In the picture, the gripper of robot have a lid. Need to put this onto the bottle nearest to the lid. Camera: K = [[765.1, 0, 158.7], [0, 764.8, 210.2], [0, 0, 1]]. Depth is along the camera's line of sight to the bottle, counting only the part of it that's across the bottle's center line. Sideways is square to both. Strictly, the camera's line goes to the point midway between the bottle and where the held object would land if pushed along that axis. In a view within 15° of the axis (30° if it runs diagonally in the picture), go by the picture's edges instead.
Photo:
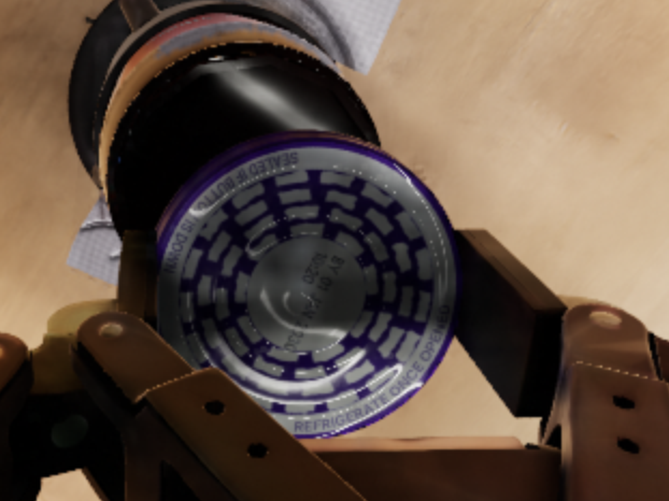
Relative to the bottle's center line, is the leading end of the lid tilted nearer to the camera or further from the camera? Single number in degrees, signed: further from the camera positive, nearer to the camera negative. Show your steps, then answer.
If it were straight, the lid would be seen about 24° from end-on
It's seen about 20° from end-on
Its tail end leans 24 - 20 = 4° nearer to the camera, so its leading end points further from the camera
Answer: 4

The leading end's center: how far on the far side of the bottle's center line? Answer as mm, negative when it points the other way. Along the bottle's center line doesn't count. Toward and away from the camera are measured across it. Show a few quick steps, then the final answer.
Leading end at x=298, y=284, bottle at x=249, y=193
Gap along the axis ≈ 8.5 mm
Pushed straight on, it lands at x=292, y=270
Its miss has a component of 87.7 px further from the camera
Scale that way ≈ 4.21 px/mm
Offset = 87.7 / 4.21 = 20.8 mm
Answer: 20.8
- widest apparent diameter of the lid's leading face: 311 px
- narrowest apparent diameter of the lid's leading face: 293 px
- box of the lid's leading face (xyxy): [145, 130, 453, 425]
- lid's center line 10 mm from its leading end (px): x=308, y=298
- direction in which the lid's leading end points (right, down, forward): [-0.02, -0.20, 0.98]
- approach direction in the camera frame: [-0.01, -0.28, 0.96]
